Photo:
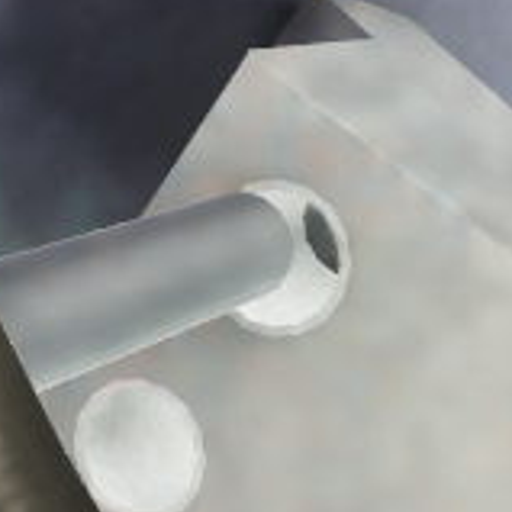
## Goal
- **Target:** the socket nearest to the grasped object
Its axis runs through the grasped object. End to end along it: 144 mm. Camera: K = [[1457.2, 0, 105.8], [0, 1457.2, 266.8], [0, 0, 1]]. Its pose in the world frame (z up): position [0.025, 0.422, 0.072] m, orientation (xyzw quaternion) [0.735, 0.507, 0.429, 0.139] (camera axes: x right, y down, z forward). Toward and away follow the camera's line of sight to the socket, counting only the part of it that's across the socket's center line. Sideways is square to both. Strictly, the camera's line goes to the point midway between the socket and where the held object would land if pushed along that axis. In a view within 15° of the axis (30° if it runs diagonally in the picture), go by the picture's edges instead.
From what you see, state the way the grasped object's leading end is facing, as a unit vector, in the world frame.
[0.57, 0.76, -0.32]
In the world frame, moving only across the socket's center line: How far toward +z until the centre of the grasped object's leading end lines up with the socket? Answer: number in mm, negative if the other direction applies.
2
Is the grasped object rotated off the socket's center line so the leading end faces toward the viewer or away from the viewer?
toward
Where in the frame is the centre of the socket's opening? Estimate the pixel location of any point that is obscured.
(274, 258)
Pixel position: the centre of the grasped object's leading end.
(253, 243)
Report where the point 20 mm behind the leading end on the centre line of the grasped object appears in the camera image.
(147, 282)
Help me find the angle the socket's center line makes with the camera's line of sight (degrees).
22
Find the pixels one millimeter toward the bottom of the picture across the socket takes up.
9.5
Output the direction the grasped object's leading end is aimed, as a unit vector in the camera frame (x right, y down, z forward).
[0.56, -0.19, 0.80]
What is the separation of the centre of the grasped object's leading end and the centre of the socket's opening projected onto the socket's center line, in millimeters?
5
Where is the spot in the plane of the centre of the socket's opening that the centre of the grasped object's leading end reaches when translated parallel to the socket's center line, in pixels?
(271, 236)
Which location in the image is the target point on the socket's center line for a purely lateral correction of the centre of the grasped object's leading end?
(257, 266)
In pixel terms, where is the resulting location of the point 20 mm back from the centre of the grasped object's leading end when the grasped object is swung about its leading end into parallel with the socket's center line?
(173, 276)
